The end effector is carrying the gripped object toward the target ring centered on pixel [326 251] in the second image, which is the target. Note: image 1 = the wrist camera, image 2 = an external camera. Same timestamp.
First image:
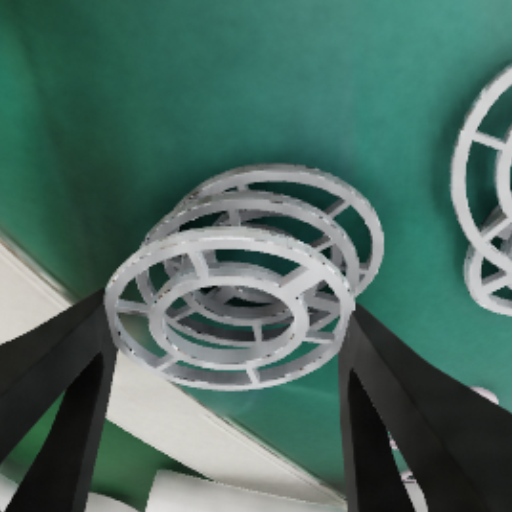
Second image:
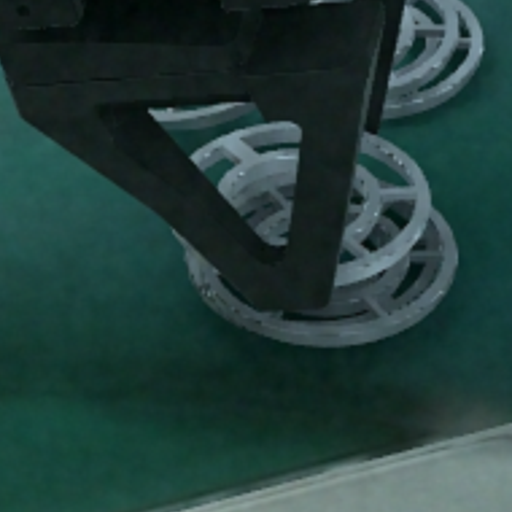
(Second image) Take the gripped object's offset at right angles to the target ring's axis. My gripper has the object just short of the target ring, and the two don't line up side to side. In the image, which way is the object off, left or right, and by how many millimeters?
Left, 5.8 mm

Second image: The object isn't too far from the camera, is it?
No, it isn't.

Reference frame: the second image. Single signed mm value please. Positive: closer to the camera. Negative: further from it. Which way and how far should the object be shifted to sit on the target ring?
-3.0
